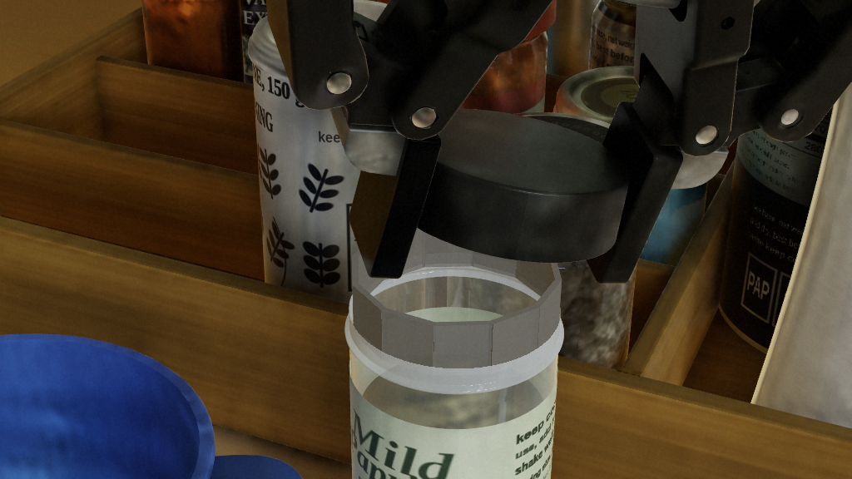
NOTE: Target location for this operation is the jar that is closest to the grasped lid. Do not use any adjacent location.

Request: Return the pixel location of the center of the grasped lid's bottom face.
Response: (502, 213)

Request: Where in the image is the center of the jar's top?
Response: (455, 267)

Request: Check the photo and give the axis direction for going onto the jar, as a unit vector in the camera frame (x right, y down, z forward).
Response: [-0.01, 0.86, 0.50]

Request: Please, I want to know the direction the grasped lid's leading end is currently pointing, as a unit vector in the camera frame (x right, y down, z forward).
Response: [-0.17, 0.91, 0.38]

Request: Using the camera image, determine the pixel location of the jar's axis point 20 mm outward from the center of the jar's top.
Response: (457, 184)

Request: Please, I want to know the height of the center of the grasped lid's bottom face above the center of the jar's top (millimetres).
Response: 5.4 mm

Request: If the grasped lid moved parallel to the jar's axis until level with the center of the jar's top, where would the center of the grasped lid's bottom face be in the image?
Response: (501, 234)

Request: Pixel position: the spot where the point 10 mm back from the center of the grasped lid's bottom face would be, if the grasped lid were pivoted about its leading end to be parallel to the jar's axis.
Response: (503, 172)

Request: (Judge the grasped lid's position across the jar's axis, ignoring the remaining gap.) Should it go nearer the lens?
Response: Yes

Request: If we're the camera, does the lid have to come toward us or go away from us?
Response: toward us

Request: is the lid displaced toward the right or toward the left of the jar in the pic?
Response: toward the right

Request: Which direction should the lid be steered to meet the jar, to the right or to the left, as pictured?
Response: It should be steered to the left.

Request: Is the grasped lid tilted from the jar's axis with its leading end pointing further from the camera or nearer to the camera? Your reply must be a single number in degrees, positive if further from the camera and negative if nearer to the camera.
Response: -8

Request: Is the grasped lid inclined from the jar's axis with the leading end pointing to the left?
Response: Yes

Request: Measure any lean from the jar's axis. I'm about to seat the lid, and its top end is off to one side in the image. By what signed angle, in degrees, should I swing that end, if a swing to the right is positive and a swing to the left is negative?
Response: -9°

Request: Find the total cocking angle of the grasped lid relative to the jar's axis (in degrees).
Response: 12°
